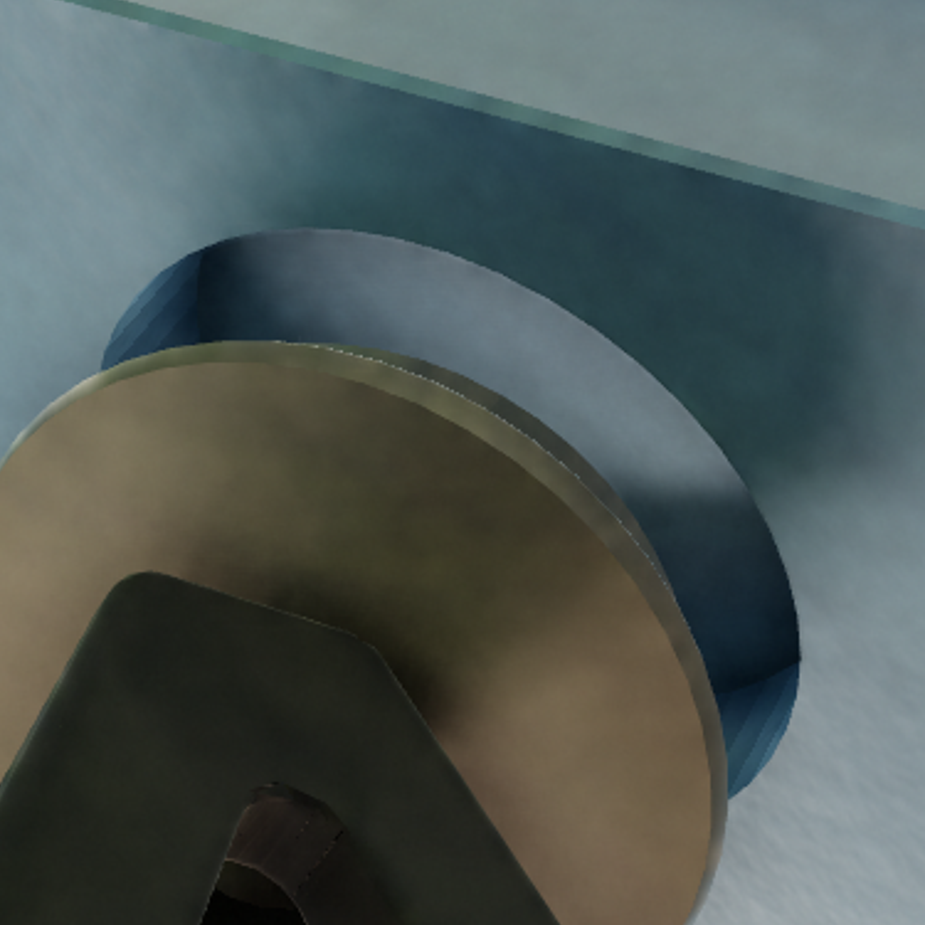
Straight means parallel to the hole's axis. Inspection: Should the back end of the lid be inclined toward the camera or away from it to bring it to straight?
The back end should be inclined 13° away from the camera.
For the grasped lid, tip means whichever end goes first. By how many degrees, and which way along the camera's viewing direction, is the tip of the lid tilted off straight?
13° away from the camera
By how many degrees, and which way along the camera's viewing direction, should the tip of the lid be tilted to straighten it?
13° toward the camera
